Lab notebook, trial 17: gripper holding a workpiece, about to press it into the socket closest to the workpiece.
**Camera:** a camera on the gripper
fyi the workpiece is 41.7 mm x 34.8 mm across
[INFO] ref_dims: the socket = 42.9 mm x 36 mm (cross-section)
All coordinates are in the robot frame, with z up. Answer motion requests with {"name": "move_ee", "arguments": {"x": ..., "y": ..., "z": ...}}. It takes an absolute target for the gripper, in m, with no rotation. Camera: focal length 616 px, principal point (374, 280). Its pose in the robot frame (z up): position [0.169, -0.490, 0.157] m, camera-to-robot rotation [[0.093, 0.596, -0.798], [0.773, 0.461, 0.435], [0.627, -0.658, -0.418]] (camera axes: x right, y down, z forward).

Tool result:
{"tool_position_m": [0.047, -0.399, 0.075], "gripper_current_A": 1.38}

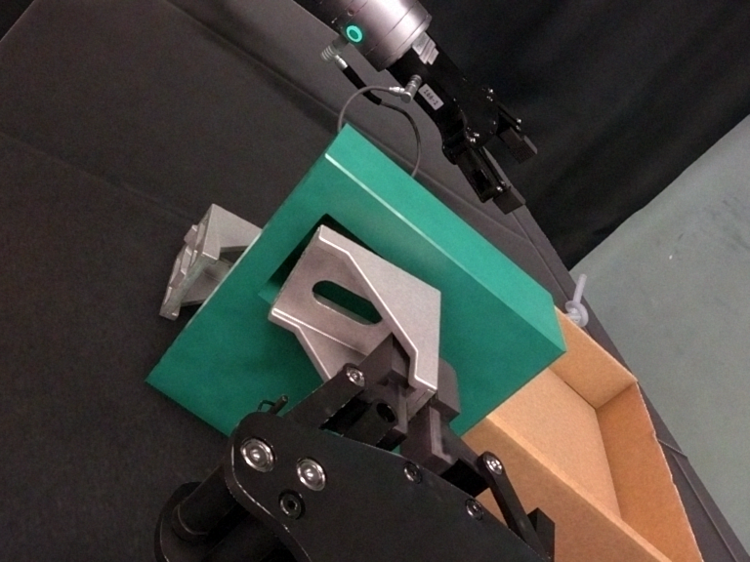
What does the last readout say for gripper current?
1.38 A

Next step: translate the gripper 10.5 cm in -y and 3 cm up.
{"name": "move_ee", "arguments": {"x": 0.047, "y": -0.504, "z": 0.105}}

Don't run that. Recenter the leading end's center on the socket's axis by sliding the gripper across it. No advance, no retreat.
{"name": "move_ee", "arguments": {"x": 0.047, "y": -0.400, "z": 0.070}}
